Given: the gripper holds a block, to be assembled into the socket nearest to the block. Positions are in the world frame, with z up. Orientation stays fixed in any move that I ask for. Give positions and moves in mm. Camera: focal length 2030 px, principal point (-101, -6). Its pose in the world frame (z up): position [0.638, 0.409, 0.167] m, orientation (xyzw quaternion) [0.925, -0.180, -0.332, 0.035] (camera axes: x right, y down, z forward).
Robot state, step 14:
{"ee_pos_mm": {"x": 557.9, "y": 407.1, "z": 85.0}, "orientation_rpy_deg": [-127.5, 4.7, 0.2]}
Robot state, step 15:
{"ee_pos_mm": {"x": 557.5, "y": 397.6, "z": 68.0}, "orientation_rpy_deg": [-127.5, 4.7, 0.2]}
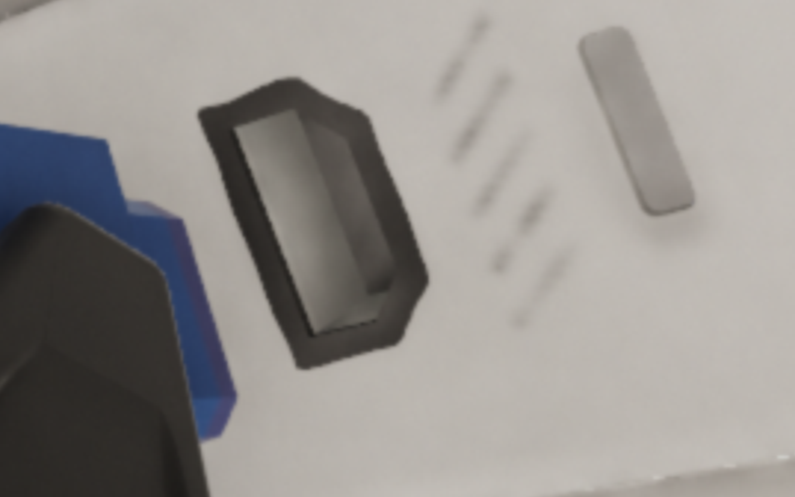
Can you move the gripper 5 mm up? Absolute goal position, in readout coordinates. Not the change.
{"x": 557.5, "y": 397.6, "z": 73.0}
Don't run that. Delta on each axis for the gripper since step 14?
{"x": -0.4, "y": -9.5, "z": -17.0}
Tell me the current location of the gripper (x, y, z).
{"x": 557.5, "y": 397.6, "z": 68.0}
